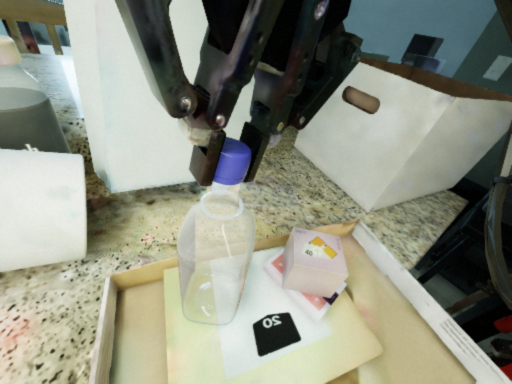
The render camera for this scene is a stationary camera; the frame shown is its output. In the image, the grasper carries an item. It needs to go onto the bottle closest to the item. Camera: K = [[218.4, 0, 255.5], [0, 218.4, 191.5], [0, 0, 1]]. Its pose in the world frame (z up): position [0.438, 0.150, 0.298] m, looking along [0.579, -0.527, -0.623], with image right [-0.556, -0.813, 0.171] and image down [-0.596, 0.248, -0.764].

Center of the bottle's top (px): [224, 184]
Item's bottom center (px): [223, 173]
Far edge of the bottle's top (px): [224, 175]
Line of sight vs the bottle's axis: 52.0 degrees
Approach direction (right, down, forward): [-0.17, 0.76, 0.62]
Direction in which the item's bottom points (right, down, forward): [-0.30, 0.81, 0.51]
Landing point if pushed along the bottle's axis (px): [222, 183]
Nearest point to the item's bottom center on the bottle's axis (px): [224, 175]
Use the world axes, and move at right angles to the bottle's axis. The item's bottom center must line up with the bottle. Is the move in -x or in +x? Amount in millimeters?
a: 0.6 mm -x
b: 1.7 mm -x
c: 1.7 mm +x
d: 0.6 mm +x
b
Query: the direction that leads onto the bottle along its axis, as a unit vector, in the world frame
[0.00, 0.00, -1.00]
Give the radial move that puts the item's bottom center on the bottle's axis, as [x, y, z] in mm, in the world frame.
[-1.7, -0.5, 0.0]
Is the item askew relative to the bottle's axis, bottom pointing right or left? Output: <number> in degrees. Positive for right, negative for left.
-8.1
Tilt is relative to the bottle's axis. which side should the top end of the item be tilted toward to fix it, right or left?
left
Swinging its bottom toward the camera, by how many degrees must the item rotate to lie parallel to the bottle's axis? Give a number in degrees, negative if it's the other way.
-6.3
